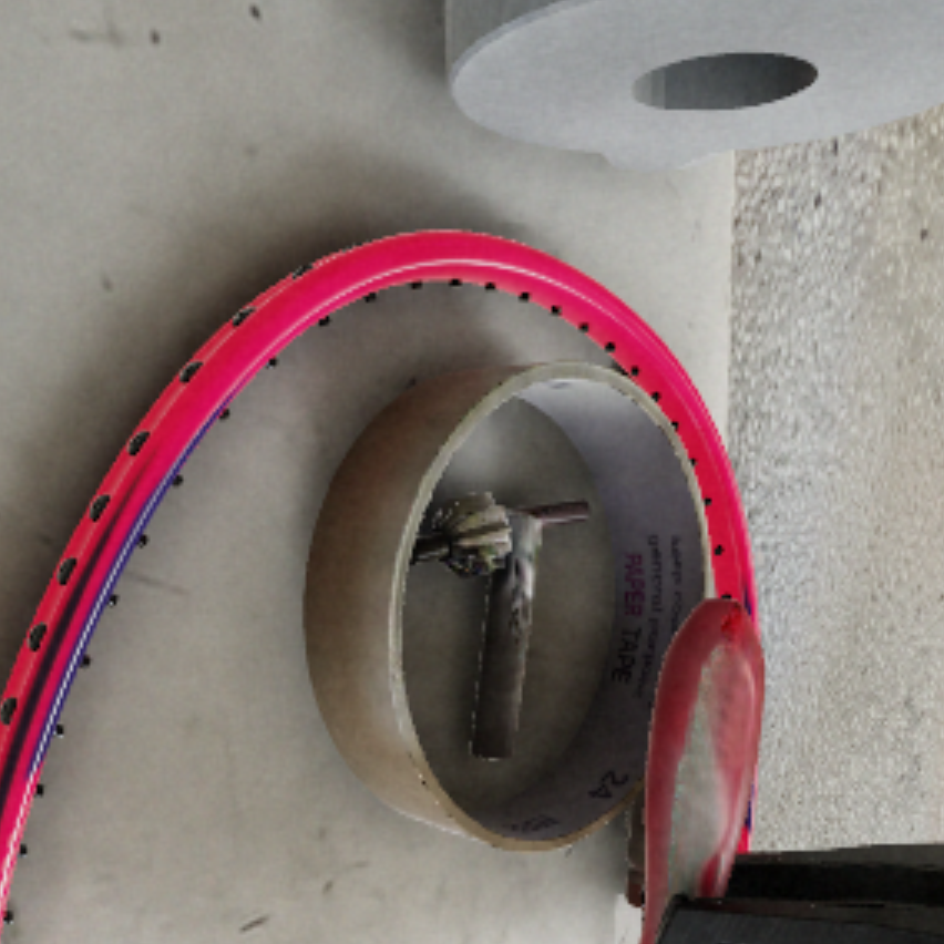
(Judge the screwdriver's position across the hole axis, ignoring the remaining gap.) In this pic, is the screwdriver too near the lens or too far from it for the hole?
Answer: Too far
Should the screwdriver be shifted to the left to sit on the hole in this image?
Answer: Yes
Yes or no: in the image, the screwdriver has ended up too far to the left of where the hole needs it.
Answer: No
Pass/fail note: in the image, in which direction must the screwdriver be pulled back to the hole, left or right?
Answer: Left
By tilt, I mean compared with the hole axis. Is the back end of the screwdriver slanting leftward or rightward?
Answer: It slants leftward.
